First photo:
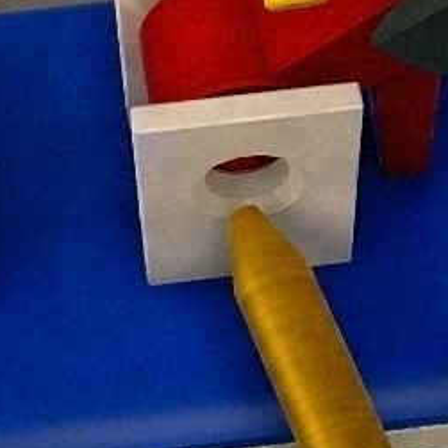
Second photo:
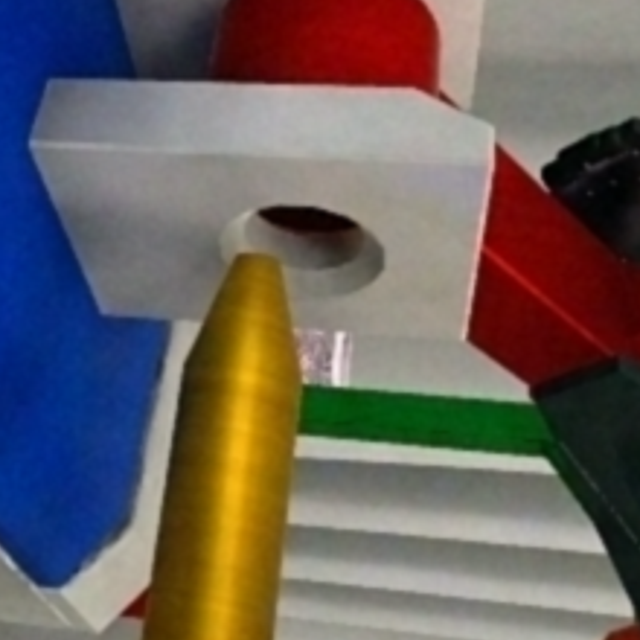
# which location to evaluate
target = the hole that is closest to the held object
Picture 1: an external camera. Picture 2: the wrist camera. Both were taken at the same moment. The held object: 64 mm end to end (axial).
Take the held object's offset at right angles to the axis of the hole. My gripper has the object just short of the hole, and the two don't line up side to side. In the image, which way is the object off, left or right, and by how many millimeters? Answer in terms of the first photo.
Left, 1 mm

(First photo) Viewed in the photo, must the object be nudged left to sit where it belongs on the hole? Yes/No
No

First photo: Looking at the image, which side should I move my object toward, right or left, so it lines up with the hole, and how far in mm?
Right, 1 mm

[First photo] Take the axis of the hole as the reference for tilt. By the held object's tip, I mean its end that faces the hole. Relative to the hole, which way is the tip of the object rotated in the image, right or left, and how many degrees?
Left, 13.0 degrees

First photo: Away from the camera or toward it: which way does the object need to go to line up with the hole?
toward

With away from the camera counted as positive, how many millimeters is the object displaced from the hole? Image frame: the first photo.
3 mm

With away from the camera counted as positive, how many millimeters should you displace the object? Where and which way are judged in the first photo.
-3 mm
